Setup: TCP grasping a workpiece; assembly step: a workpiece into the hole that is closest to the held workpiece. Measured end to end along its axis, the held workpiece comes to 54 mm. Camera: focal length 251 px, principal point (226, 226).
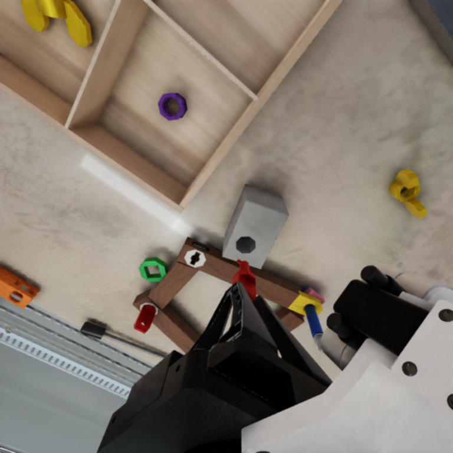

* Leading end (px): (244, 263)
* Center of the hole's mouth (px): (245, 245)
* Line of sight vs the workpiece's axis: 36°
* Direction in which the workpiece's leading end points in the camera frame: [0.07, -0.46, 0.88]
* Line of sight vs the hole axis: 32°
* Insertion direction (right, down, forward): [0.05, -0.47, 0.88]
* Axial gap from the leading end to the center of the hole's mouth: 28 mm

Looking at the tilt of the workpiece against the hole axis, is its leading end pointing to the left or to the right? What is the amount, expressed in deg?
Right, 1°
